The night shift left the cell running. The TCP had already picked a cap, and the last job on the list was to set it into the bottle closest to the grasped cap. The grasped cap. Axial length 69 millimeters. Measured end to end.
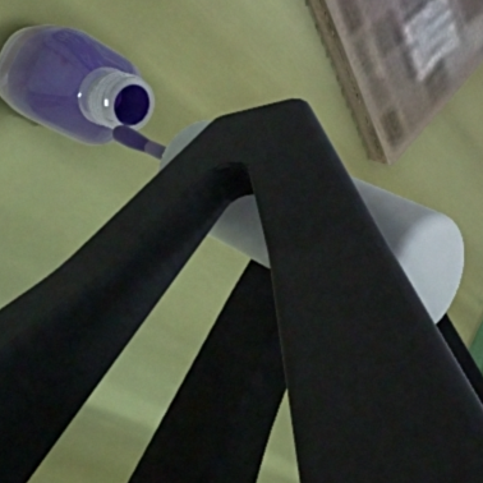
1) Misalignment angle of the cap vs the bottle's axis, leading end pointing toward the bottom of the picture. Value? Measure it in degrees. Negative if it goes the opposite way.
-1
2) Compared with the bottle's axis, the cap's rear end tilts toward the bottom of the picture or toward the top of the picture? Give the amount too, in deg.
Down, 1°
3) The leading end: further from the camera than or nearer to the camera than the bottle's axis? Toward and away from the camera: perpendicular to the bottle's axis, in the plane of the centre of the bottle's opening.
Nearer
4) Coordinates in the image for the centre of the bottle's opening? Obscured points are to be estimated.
(132, 105)
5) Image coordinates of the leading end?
(118, 132)
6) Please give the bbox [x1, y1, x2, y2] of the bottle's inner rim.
[114, 84, 149, 125]
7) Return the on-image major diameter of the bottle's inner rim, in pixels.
41 px
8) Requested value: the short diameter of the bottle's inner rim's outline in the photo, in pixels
34 px
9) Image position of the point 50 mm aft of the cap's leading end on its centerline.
(300, 218)
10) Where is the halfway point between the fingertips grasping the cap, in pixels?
(297, 158)
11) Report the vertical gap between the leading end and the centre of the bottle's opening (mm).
6.0 mm
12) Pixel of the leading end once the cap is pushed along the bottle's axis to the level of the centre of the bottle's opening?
(104, 126)
